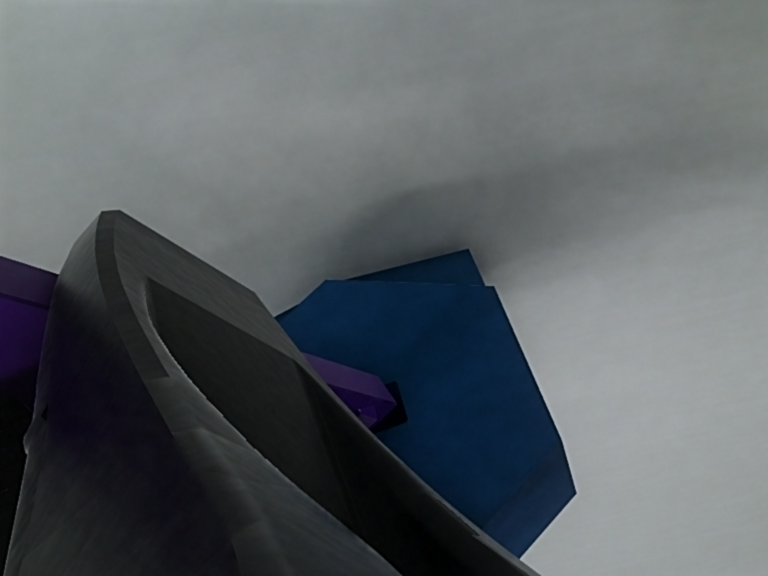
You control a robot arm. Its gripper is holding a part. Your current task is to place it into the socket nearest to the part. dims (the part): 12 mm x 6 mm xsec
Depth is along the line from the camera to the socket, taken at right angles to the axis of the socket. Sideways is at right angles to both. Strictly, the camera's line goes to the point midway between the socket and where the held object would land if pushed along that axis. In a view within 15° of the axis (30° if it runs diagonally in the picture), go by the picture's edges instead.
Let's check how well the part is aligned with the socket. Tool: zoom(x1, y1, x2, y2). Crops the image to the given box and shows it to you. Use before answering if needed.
zoom(250, 320, 460, 530)
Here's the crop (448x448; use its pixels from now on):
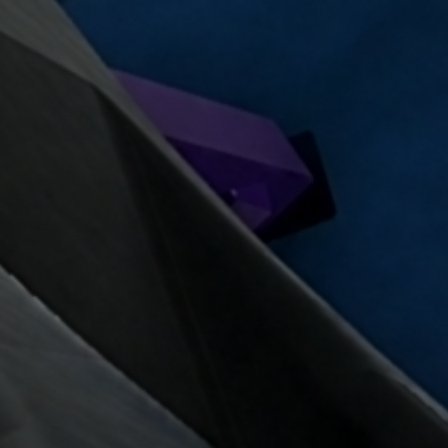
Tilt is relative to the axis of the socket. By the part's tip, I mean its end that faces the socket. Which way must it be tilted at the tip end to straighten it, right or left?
left
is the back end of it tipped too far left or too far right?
left
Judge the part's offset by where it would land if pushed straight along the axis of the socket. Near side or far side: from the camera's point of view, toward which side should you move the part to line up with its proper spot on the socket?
Far side
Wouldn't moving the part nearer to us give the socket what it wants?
No
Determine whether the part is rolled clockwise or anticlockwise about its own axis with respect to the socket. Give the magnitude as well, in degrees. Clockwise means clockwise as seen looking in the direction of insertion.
anticlockwise, 14 deg
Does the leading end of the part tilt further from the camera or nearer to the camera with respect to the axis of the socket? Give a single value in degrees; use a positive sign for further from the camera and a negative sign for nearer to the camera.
12
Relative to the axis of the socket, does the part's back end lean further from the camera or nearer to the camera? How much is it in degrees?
nearer, 12 deg
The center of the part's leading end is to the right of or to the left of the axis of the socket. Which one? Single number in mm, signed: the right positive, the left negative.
0.1
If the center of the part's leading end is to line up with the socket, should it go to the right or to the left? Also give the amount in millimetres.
left, 0.1 mm
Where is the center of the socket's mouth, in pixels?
(234, 205)
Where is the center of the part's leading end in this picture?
(236, 204)
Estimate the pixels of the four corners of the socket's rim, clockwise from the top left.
(136, 194), (312, 128), (338, 216), (155, 284)
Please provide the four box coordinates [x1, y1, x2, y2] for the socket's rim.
[136, 128, 338, 284]
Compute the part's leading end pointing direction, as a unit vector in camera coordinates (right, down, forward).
[0.50, 0.25, 0.83]
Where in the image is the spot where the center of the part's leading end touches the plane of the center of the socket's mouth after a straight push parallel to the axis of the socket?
(251, 230)
